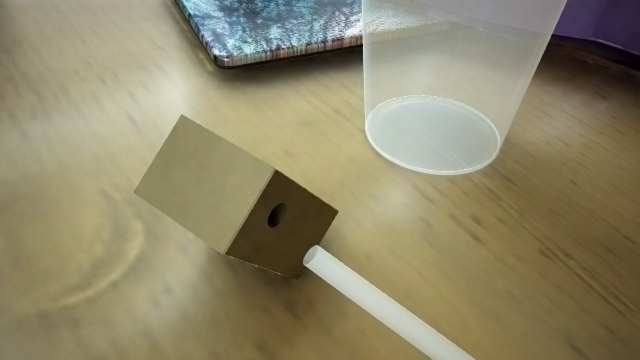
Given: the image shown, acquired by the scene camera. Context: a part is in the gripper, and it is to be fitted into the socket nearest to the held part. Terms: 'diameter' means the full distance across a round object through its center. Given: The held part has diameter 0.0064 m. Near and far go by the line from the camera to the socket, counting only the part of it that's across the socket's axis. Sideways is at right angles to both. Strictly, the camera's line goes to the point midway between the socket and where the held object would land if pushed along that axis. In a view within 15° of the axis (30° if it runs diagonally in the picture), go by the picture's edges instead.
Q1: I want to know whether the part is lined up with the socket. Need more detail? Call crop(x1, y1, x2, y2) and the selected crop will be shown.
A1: crop(190, 170, 380, 360)
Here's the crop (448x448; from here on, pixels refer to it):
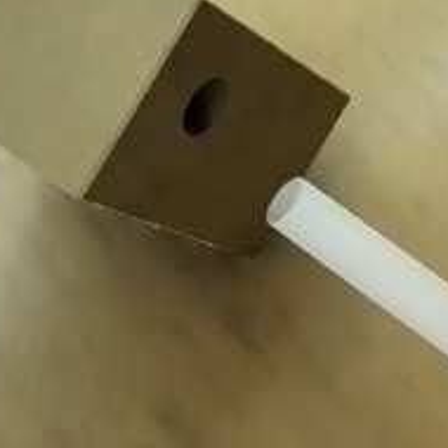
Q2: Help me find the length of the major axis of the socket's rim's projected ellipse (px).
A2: 67
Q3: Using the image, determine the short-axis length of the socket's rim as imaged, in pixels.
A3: 33
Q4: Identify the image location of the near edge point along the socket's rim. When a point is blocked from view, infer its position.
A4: x=191, y=97
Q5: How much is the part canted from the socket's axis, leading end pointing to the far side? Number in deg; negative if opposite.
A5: -3
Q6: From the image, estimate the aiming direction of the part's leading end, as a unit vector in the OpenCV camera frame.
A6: [-0.76, -0.50, 0.43]
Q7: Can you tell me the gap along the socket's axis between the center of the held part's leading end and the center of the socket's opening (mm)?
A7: 14.2
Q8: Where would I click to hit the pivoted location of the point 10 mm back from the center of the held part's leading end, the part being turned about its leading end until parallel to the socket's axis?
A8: x=351, y=243
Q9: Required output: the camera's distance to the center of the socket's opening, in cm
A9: 17.9 cm
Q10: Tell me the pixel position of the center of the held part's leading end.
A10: x=284, y=200
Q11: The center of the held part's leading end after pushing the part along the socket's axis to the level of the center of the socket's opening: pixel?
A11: x=195, y=143
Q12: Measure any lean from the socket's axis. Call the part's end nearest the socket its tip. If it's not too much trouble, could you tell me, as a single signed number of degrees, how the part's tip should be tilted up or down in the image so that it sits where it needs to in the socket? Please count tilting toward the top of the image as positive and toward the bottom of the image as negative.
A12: -3°
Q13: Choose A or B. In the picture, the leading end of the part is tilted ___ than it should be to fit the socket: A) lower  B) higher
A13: B
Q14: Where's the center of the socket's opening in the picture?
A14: x=205, y=106
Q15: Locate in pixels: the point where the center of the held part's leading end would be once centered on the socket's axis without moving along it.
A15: x=296, y=162
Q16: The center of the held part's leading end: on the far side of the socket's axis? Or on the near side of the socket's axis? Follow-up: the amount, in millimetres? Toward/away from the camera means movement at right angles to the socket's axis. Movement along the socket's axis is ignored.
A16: 2.8 mm to the far side
